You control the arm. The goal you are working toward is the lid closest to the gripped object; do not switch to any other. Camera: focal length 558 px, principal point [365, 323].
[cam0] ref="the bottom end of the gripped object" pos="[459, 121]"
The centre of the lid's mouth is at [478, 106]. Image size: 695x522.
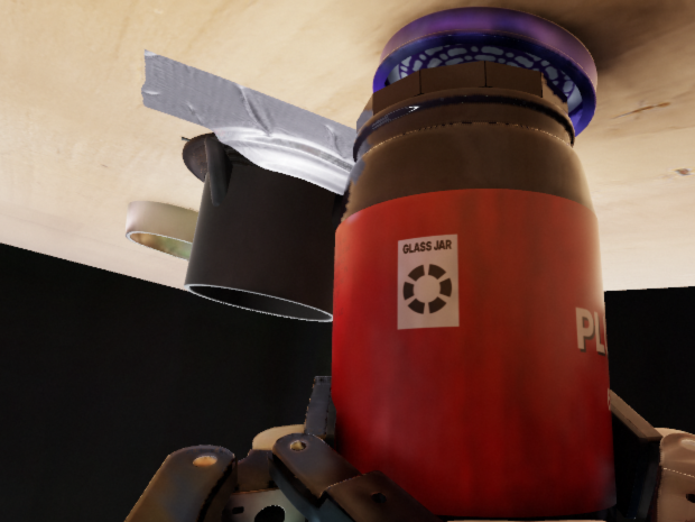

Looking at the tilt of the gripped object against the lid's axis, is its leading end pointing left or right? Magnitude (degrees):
left, 10°
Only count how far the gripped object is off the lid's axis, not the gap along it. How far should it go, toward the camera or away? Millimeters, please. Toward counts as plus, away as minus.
-7.2 mm
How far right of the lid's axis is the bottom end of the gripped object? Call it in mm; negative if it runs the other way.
-5.0
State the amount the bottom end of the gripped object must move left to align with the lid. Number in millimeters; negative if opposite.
-5.0
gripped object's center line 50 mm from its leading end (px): [462, 289]
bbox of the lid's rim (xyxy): [384, 43, 582, 151]
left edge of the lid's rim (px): [382, 94]
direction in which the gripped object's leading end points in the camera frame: [0.01, -0.99, 0.16]
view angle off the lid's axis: 60°
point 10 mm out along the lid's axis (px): [473, 137]
